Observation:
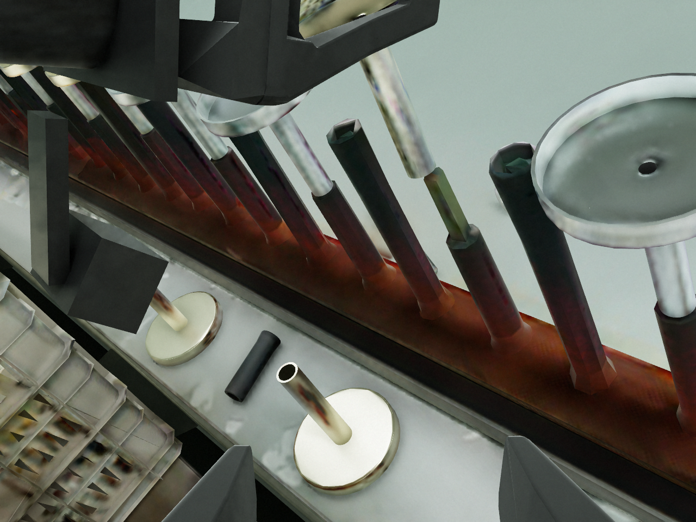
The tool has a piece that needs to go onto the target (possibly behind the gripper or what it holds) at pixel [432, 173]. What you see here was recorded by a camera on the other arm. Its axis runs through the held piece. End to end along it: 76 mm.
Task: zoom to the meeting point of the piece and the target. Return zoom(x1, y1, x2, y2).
zoom(360, 120, 490, 250)
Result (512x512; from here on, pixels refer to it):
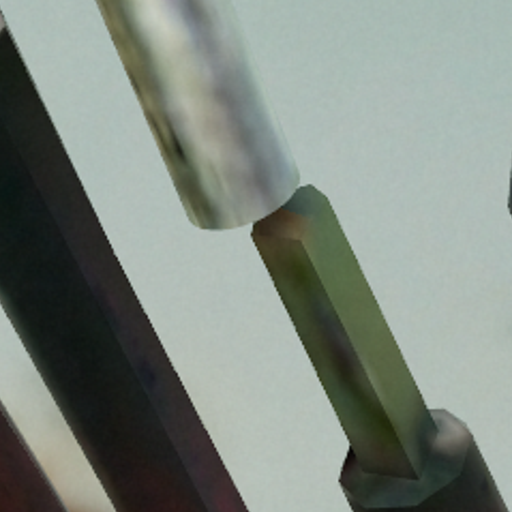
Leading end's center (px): (243,194)
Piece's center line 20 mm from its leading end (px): (176,32)
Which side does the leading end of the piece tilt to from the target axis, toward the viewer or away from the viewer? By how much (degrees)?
Toward, 7°
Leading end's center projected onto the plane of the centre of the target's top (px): (262,233)
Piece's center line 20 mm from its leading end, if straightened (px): (170,48)
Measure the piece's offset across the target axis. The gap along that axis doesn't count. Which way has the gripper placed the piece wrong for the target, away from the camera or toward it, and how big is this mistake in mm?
Toward the camera, 2 mm.
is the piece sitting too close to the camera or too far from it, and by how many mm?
too close to the camera, 2 mm
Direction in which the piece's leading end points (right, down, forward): [0.39, 0.74, 0.55]
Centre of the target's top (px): (285,209)
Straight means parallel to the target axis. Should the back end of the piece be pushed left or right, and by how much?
Left, 4°
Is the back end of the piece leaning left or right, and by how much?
Right, 4°
